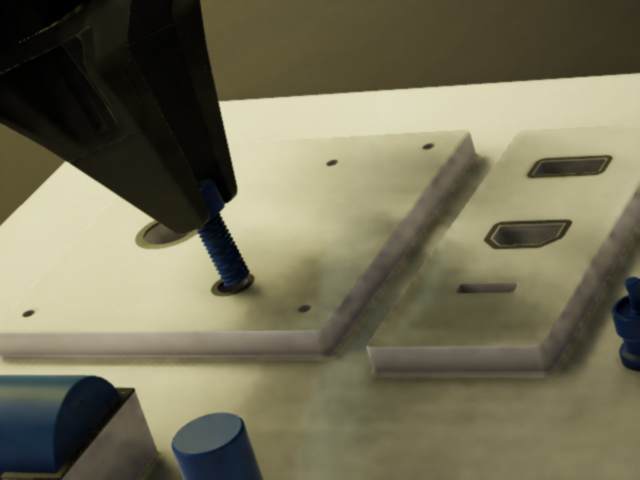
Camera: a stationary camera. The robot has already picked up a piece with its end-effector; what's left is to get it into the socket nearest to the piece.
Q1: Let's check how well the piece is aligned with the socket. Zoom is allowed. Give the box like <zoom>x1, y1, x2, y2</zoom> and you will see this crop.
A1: <zoom>180, 190, 300, 310</zoom>
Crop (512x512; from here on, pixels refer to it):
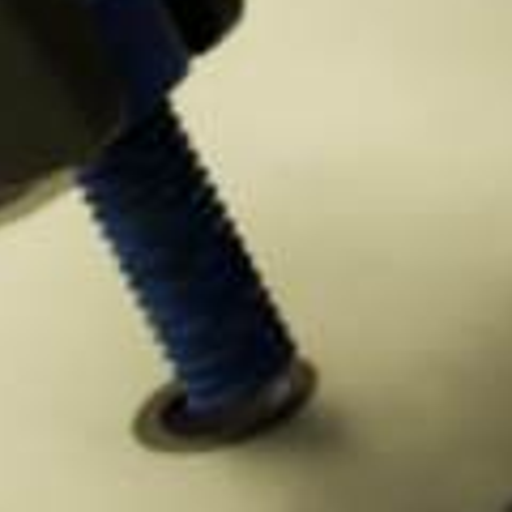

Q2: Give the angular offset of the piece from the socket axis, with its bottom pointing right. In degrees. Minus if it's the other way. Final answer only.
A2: 8

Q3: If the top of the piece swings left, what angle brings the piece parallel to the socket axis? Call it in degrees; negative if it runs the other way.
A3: -8

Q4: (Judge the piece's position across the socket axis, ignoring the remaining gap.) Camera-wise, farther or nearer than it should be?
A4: Nearer

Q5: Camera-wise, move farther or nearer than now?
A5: Farther

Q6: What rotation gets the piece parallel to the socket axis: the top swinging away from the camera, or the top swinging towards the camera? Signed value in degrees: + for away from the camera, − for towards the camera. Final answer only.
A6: -11

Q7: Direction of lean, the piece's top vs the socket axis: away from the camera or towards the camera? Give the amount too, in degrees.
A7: Away, 11°

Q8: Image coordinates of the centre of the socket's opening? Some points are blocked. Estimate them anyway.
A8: [224, 402]

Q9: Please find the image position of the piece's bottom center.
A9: [245, 381]

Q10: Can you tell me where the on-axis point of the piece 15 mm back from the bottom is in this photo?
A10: [142, 180]

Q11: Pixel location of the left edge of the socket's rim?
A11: [159, 424]

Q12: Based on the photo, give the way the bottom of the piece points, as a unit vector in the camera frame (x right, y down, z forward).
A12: [0.43, 0.86, 0.27]

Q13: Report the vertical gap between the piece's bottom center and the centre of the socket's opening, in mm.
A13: 2.8 mm

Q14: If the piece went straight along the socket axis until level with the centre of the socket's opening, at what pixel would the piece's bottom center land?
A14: [258, 418]

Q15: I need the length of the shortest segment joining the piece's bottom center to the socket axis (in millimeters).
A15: 4.1 mm
